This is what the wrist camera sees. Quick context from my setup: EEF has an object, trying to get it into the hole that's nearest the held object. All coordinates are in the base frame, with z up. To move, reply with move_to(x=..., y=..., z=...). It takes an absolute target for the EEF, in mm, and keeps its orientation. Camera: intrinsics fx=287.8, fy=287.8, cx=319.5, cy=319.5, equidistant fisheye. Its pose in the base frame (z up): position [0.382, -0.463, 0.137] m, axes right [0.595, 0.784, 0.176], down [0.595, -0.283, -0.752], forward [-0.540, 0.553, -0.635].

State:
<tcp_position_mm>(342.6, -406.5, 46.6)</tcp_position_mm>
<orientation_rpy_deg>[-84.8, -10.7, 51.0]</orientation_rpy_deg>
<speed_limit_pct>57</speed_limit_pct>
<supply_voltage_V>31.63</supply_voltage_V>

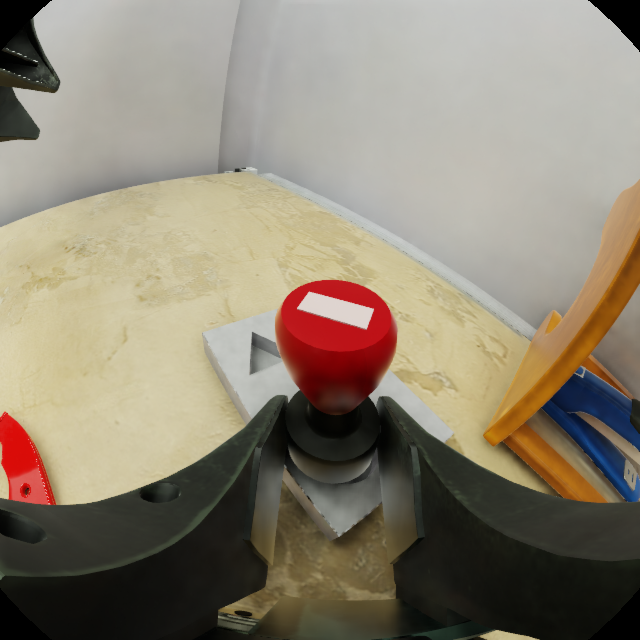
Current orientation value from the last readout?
[-84.8, -10.7, 51.0]
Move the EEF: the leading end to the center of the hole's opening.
move_to(x=343.6, y=-400.6, z=41.7)
